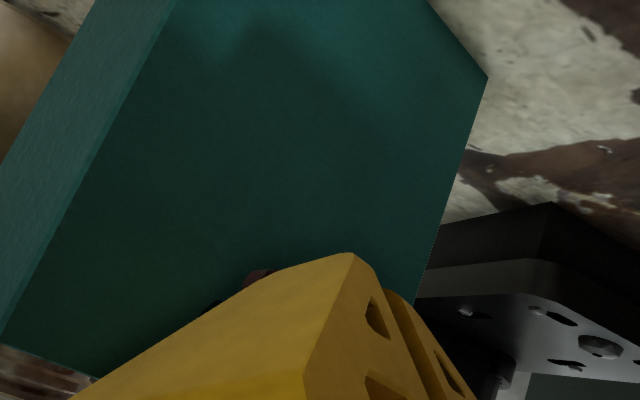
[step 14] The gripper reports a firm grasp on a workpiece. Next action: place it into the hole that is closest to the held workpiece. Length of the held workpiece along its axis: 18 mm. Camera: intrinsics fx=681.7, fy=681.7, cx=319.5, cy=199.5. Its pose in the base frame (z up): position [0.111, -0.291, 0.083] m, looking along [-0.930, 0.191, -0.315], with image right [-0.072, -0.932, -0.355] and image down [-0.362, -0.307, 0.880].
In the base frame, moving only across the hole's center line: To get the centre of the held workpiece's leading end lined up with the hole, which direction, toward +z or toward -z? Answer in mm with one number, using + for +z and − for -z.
5.9
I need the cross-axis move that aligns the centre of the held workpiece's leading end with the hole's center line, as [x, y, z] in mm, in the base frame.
[-0.6, -0.4, 5.9]
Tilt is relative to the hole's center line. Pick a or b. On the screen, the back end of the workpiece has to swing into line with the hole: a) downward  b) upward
a
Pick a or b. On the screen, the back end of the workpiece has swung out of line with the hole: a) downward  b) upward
b
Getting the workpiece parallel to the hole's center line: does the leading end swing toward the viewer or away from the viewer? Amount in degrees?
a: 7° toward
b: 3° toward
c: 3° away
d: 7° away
d
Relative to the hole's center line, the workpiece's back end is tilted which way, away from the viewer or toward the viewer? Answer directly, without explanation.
Away
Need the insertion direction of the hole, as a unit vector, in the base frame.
[-0.60, 0.80, 0.00]
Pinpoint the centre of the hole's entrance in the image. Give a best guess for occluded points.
(222,333)
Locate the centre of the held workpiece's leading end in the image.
(259,299)
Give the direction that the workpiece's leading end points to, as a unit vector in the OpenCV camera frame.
[-0.80, 0.11, 0.59]
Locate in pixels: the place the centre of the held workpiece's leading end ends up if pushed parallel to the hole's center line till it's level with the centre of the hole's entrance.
(234,294)
